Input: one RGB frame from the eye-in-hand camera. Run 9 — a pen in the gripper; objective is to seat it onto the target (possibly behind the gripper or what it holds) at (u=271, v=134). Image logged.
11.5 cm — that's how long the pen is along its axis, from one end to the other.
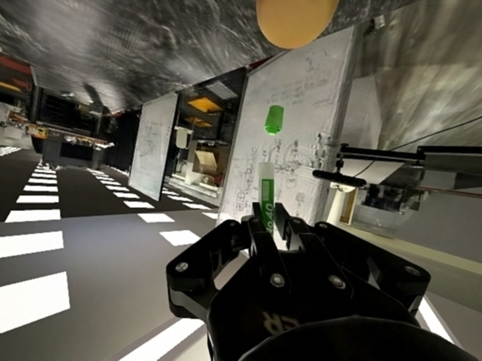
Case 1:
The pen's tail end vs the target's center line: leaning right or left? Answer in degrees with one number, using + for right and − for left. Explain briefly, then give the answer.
Leading end at [266, 163]
50 mm back along its center line: [265, 208]
If it were straight, that would be at [257, 206]
The difference has a component of 8.3 px right
At about 0.91 px/mm, that's 8.3 / 0.91 = 9.1 mm
Its tail end leans asin(9.1 / 50) = 10° that way, so its leading end points left
=> 10

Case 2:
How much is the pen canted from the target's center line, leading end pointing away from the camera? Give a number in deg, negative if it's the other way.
4
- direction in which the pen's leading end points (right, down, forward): [0.02, -1.00, 0.06]
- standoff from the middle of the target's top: 31.9 mm
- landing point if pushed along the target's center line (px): [272, 135]
